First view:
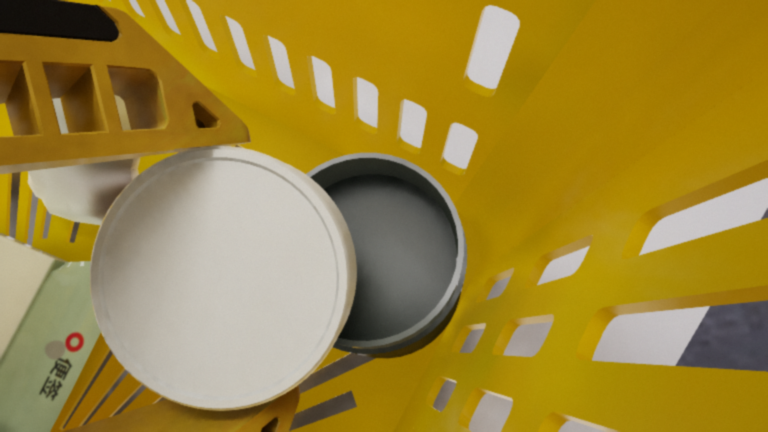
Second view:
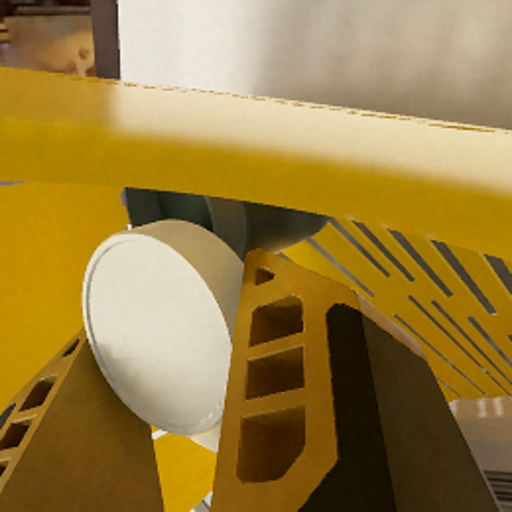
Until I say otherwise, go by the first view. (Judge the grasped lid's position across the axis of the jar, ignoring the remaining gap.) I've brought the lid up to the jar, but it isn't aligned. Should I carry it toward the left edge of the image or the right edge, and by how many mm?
The right edge, 27.7 mm
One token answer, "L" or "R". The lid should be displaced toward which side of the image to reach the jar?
R
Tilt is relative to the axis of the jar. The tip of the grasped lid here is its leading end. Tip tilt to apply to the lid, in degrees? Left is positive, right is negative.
-3°
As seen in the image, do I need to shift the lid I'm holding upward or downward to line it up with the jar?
upward
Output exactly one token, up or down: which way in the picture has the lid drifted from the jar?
down
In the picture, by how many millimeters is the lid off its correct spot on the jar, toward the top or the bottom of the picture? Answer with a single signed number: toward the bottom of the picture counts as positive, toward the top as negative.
+7.6 mm
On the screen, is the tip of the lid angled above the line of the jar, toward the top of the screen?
Yes
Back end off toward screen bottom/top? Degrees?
Toward screen bottom, 15°
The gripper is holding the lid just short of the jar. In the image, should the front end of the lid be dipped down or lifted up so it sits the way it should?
down
